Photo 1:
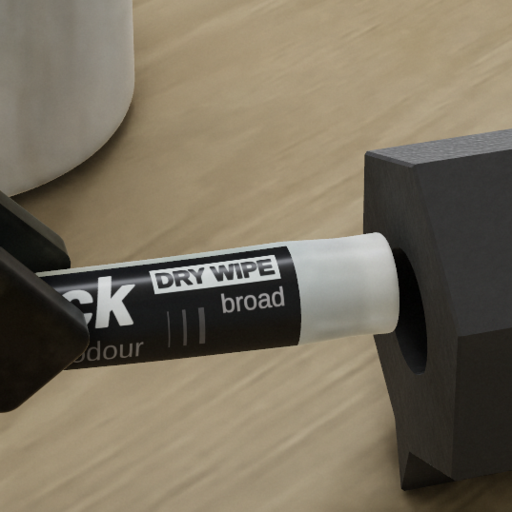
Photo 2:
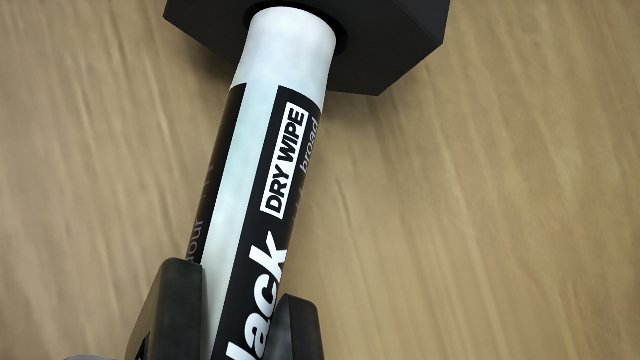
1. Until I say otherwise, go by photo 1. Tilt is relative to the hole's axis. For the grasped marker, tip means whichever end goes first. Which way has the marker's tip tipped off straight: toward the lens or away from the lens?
Away from the lens, by 2°.
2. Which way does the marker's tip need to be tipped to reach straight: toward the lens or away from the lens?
Toward the lens, by 2°.
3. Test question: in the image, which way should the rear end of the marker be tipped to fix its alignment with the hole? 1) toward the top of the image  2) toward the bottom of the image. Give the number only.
2
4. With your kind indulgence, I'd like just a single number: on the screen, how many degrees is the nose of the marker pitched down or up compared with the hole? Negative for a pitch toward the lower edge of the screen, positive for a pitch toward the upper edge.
-3°
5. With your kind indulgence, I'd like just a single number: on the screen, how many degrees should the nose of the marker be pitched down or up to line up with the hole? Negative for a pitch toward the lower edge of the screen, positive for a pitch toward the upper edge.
+3°
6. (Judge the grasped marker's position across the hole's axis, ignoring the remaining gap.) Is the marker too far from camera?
No
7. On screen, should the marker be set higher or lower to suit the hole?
lower
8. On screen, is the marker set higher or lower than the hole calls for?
higher
